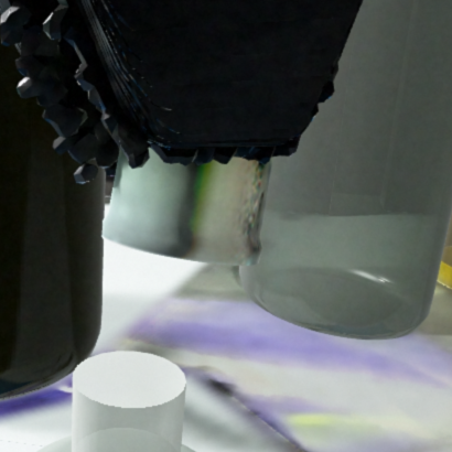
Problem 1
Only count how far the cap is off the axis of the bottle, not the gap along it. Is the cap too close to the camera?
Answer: No.

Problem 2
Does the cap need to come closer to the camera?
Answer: Yes.

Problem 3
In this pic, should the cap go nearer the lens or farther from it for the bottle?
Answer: Nearer

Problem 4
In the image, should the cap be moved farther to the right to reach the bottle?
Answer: No

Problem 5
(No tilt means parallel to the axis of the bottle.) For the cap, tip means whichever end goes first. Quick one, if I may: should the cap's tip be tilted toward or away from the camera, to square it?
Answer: Away

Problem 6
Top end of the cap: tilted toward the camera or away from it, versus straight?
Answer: Away

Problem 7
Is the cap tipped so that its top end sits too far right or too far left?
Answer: right

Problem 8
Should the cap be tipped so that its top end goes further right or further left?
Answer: left

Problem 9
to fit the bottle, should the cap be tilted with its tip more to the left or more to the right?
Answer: right
